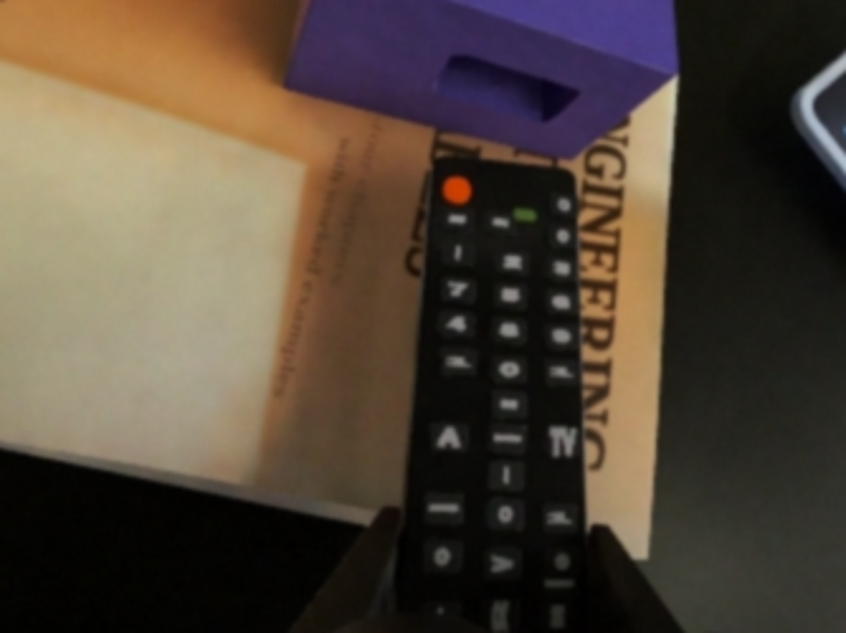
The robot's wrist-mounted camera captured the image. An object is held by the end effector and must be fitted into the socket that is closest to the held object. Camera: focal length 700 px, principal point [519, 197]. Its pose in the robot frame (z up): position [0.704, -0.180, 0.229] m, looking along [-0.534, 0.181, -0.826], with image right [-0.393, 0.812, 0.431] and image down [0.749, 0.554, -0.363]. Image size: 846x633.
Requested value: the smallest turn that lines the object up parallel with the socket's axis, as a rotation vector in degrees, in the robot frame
[1, -3, -2]

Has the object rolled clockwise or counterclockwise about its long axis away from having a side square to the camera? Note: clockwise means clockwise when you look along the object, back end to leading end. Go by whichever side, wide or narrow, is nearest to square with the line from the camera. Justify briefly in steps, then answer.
Across its leading end, its midline runs from [434, 164] to [564, 180]
Square to the camera, that would run from [433, 170] to [567, 175]
So it's rolled about 12° clockwise
Final answer: clockwise

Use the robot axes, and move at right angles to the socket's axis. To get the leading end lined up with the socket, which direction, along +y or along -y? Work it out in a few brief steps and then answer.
Move right ≈ 0.2 mm, along [-0.37, 0.84, 0.39]
Move farther from the camera ≈ 3.2 mm, along [-0.16, 0.36, -0.92]
y: 0.2 × 0.84 + 3.2 × 0.36 = 1.3 mm
Final answer: +y

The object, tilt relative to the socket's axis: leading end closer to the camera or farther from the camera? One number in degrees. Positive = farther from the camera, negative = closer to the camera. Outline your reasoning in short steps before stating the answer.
If it were straight, the object would be seen about 63° from end-on
It's seen about 67° from end-on
Its back end leans 67 - 63 = 4° farther from the camera, so its leading end points closer to the camera
Final answer: -4

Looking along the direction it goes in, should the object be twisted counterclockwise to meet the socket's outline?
No.

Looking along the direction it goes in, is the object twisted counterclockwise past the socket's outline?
Yes.

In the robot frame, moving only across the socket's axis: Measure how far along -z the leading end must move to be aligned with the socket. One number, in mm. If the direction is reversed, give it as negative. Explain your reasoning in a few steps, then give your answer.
Move right ≈ 0.2 mm, along [-0.37, 0.84, 0.39]
Move farther from the camera ≈ 3.2 mm, along [-0.16, 0.36, -0.92]
z: 0.2 × 0.39 + 3.2 × -0.92 = -2.9 mm
Final answer: 2.9

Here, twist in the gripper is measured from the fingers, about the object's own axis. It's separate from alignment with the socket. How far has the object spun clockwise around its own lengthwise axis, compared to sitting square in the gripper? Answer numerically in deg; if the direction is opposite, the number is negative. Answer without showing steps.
7

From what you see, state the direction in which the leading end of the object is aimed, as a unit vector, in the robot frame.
[-0.90, -0.44, 0.06]

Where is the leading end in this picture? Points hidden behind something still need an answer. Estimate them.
[500, 172]

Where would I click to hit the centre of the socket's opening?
[505, 91]

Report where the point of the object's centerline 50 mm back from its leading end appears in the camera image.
[494, 357]

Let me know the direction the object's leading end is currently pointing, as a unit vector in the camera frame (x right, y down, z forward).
[0.02, -0.94, 0.35]

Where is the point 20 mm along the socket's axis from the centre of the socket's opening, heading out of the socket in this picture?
[502, 150]

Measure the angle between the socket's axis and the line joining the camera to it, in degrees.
57°

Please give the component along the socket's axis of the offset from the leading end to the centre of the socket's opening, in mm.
28.6 mm

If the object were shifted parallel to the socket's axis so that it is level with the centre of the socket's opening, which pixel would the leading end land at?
[504, 84]

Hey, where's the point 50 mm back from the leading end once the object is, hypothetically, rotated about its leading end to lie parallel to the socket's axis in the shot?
[491, 355]
